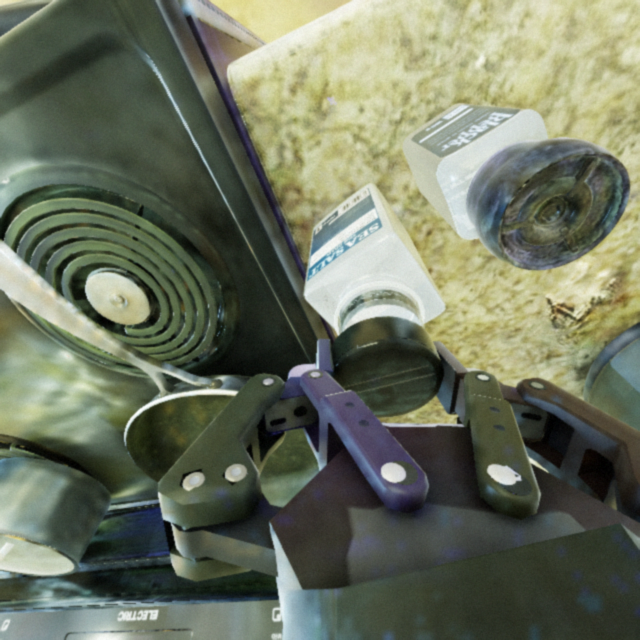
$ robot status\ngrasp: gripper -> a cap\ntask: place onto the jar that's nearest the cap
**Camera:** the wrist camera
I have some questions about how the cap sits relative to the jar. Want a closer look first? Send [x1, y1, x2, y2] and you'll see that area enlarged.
[290, 240, 460, 410]
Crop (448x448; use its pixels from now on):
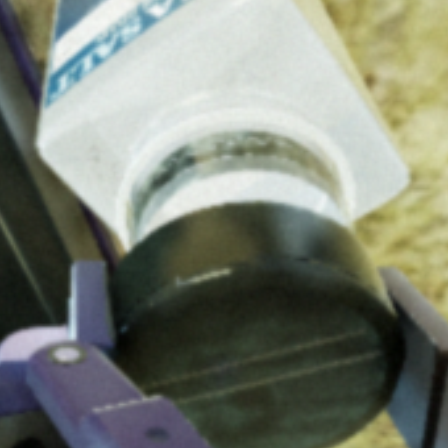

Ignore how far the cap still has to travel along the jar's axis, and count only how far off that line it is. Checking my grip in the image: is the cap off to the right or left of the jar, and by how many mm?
Left, 2.8 mm

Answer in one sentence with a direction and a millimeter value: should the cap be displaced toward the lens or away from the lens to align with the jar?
It should be displaced 2.3 mm away from the lens.

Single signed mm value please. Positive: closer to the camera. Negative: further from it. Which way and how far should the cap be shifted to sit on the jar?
-2.3

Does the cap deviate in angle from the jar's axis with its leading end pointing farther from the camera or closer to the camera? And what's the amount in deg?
Closer, 1°

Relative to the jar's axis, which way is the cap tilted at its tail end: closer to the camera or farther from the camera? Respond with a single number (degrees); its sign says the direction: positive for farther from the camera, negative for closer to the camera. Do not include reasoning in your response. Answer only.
1

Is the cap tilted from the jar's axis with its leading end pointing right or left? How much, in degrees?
Left, 1°

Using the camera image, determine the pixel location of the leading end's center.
(238, 307)

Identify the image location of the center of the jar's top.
(242, 256)

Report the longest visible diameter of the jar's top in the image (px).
226 px

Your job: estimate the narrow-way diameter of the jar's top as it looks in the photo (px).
168 px

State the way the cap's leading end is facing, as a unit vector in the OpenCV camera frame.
[0.02, -0.61, 0.80]

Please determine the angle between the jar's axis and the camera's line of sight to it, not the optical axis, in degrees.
41°

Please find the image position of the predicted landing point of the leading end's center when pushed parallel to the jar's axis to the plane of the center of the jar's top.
(228, 251)

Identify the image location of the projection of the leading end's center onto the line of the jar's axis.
(254, 313)
